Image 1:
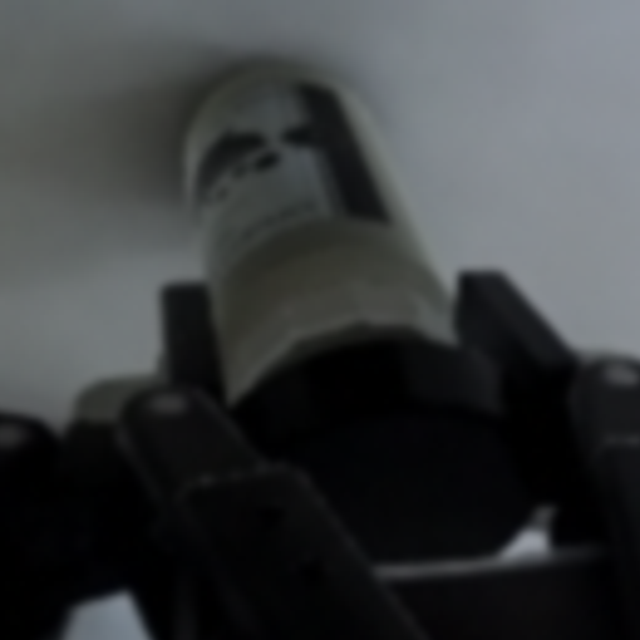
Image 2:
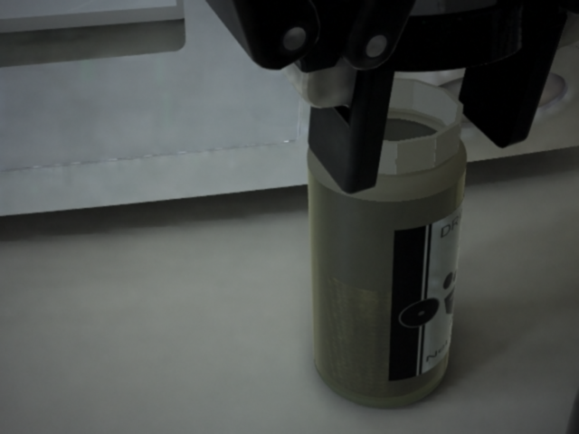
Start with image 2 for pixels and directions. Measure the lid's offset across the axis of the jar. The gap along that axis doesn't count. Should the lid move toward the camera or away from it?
away

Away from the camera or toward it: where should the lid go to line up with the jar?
Away from it

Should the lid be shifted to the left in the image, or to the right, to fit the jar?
It should be shifted to the left.

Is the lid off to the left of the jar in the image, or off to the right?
It's off to the right.

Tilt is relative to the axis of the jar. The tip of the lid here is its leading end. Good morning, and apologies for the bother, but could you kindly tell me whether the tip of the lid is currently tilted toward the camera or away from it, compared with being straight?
Toward

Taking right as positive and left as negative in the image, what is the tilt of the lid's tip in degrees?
4°

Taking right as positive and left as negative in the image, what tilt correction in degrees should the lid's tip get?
-4°
